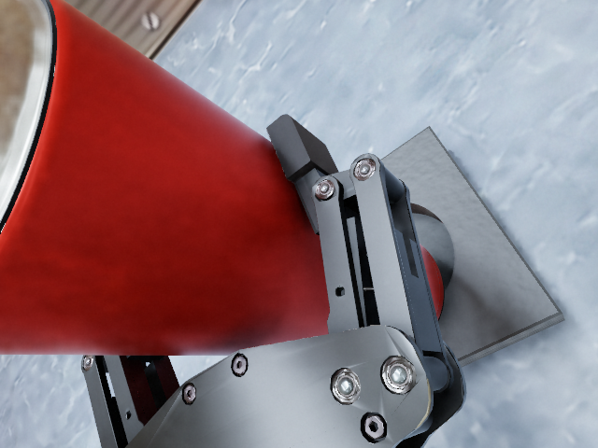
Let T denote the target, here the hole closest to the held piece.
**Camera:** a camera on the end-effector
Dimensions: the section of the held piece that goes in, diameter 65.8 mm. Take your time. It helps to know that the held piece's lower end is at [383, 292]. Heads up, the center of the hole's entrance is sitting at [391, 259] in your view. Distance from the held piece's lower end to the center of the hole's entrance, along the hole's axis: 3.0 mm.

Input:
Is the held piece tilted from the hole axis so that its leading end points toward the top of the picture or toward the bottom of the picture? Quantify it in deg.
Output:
1 deg up
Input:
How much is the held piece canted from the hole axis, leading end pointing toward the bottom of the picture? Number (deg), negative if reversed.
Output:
-1
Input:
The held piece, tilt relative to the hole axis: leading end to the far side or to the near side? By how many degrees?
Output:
0 deg
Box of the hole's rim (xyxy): [338, 201, 454, 320]
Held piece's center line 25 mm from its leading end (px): [363, 286]
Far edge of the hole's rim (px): [343, 238]
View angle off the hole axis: 24 deg
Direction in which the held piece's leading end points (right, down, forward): [0.55, 0.26, 0.80]
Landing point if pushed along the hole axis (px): [385, 293]
